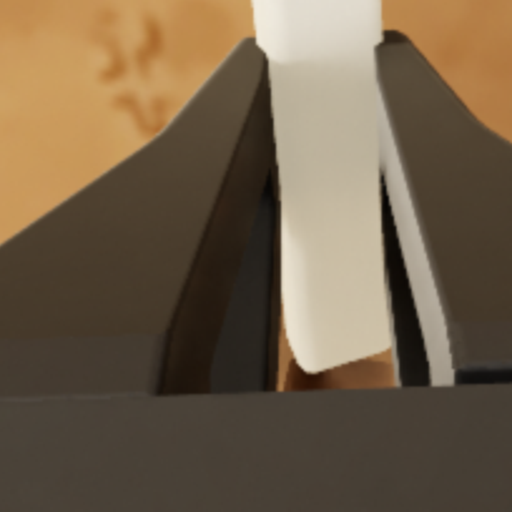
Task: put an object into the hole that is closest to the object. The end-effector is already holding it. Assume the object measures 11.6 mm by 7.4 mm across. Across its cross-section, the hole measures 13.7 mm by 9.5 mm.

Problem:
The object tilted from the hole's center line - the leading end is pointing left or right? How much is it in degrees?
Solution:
Right, 1 degree

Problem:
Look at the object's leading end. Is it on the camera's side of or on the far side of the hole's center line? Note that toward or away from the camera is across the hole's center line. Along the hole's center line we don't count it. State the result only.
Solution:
Camera's side

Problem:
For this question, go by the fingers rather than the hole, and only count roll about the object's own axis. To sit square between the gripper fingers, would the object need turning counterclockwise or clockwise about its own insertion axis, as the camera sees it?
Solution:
Clockwise

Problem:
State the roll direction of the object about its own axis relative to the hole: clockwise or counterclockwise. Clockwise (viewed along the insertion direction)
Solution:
Counterclockwise

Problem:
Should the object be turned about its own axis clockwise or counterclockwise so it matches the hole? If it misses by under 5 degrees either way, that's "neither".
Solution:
Clockwise
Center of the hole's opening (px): (340, 388)
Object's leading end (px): (340, 344)
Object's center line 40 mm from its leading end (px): (323, 96)
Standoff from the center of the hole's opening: 13 mm
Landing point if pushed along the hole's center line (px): (342, 411)
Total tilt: 1 degree
